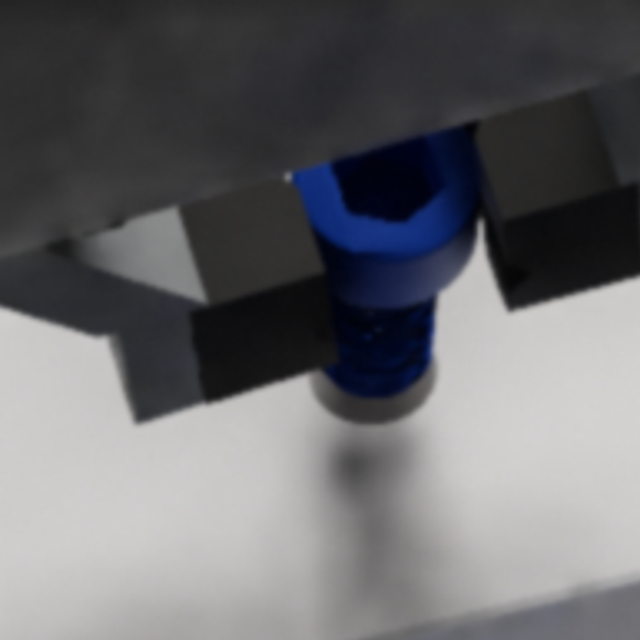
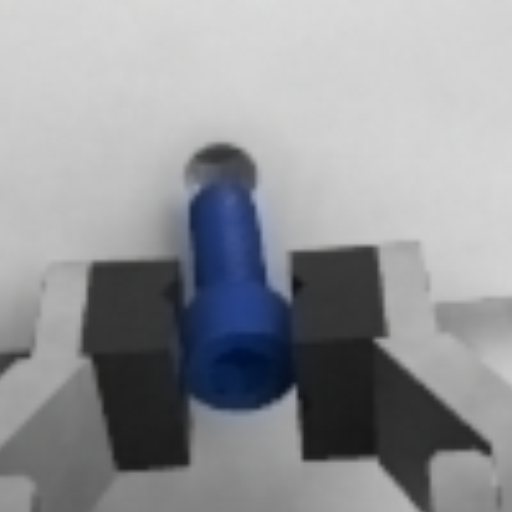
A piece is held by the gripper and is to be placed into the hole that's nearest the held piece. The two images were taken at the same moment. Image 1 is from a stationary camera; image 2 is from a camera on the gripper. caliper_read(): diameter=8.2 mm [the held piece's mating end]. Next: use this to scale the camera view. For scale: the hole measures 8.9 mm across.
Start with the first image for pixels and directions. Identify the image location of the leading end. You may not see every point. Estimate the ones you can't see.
x=374, y=348
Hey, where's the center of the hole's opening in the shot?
x=372, y=371
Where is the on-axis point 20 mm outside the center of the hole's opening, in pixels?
x=364, y=200
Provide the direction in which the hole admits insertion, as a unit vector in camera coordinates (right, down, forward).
[0.01, 0.55, 0.83]
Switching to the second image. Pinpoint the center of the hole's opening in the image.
x=220, y=178
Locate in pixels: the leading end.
x=222, y=208
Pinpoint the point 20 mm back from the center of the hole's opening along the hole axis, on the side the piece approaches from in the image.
x=230, y=257
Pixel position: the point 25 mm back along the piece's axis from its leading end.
x=240, y=354
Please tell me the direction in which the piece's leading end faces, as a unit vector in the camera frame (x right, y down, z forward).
[-0.10, -0.65, 0.75]
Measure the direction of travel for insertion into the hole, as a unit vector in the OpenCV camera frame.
[-0.09, -0.48, 0.87]
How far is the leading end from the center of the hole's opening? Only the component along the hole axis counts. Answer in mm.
4.9 mm
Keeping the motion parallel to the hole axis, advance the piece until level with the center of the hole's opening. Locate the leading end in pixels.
x=220, y=190
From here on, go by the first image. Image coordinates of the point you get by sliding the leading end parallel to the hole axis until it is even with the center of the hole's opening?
x=376, y=389
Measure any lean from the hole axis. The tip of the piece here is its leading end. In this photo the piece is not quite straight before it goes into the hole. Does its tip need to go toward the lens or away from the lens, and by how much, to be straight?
Toward the lens, 11.7°
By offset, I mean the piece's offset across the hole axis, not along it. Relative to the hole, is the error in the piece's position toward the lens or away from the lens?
Toward the lens
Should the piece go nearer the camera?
No
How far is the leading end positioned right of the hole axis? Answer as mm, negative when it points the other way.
0.2
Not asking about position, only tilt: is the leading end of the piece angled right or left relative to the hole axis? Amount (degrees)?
Left, 2.8°
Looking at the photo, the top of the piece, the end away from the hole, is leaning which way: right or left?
right
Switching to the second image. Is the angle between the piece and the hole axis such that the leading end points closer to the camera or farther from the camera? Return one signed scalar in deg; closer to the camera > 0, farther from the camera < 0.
12.0
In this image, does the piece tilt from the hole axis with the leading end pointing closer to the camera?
Yes
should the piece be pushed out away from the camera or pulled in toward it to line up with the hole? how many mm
pulled in toward the camera, 1.6 mm
